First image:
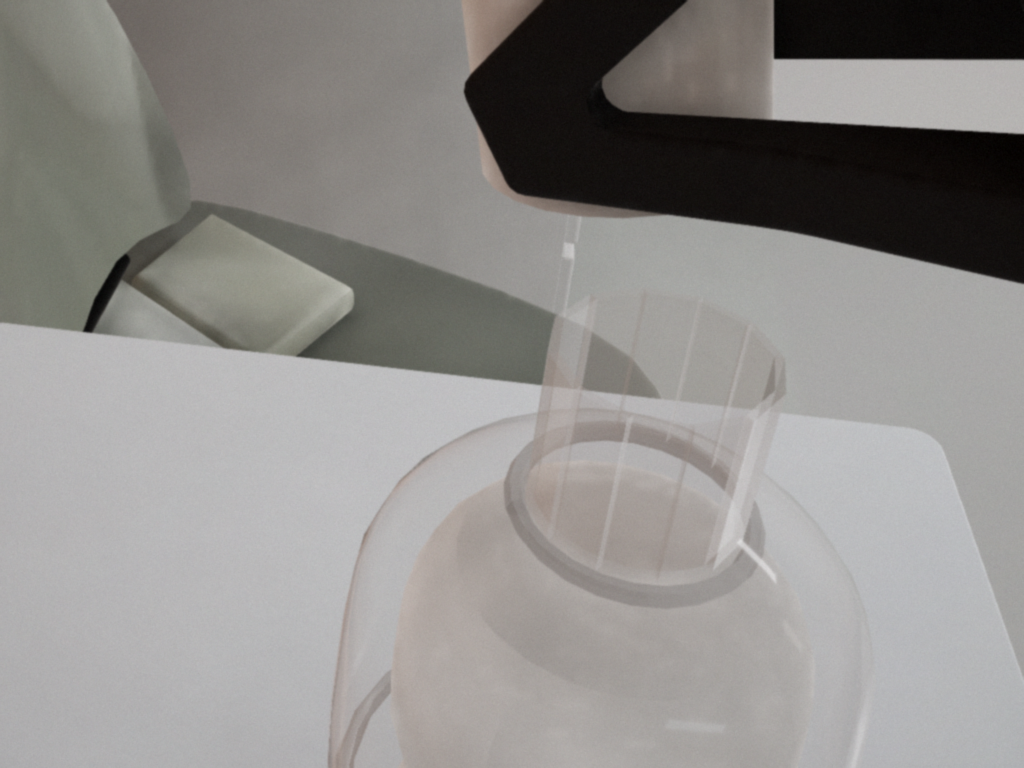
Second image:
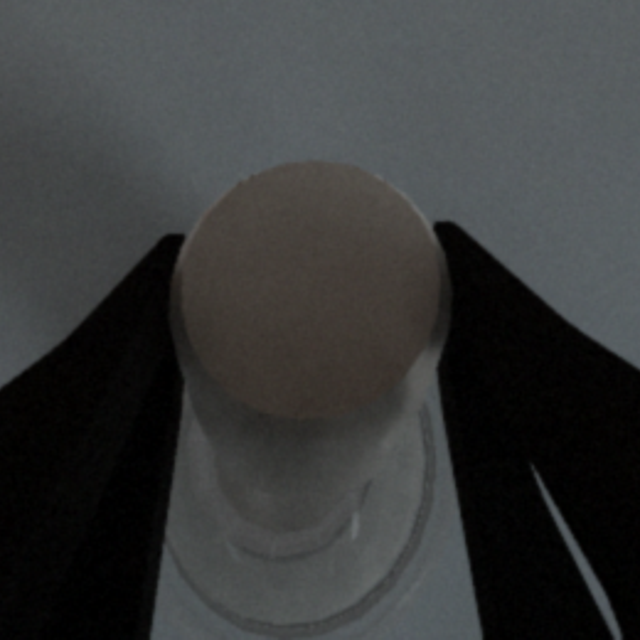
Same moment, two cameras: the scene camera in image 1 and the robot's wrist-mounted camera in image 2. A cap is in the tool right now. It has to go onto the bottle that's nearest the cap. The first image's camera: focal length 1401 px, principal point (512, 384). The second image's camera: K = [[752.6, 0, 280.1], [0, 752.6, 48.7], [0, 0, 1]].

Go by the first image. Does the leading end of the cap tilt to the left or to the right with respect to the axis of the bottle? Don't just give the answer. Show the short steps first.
Leading end at (625, 155)
10 mm back along its center line: (621, 80)
If it were straight, that would be at (638, 82)
The difference has a component of 17.3 px to the left
At about 8.12 px/mm, that's 17.3 / 8.12 = 2.1 mm
Its tail end leans asin(2.1 / 10) = 12° that way, so its leading end points to the right
Answer: right

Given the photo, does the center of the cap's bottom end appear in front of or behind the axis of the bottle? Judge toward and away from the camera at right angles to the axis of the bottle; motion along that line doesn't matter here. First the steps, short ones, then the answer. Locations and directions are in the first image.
Leading end at (625, 155), bottle at (668, 354)
Gap along the axis ≈ 24.0 mm
Pushed straight on, it lands at (596, 311)
Its miss has a component of 27.7 px away from the viewer
Scale that way ≈ 4.09 px/mm
Offset = 27.7 / 4.09 = 6.8 mm
Answer: behind

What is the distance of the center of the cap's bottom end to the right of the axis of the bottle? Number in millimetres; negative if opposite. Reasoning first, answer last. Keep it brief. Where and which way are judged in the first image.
Leading end at (625, 155), bottle at (668, 354)
Gap along the axis ≈ 24.0 mm
Pushed straight on, it lands at (596, 311)
Its miss has a component of 78.5 px to the left
Scale that way ≈ 7.42 px/mm
Offset = 78.5 / 7.42 = 10.6 mm
Answer: -10.6

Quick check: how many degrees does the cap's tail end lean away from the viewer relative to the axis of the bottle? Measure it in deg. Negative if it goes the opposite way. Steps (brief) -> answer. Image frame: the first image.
Leading end at (625, 155)
10 mm back along its center line: (621, 80)
If it were straight, that would be at (638, 82)
The difference has a component of 1.3 px away from the viewer
At about 3.35 px/mm, that's 1.3 / 3.35 = 0.4 mm
Its tail end leans asin(0.4 / 10) = 2° that way, so its leading end points toward the viewer
Answer: 2
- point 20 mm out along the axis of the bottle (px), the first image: (697, 224)
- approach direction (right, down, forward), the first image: [-0.12, 0.80, 0.59]
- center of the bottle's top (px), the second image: (279, 446)
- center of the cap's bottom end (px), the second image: (308, 360)
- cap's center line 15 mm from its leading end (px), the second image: (309, 322)
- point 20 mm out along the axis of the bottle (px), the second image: (274, 444)
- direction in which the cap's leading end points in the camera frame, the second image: [0.02, 0.66, 0.75]
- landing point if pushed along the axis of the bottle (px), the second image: (308, 375)
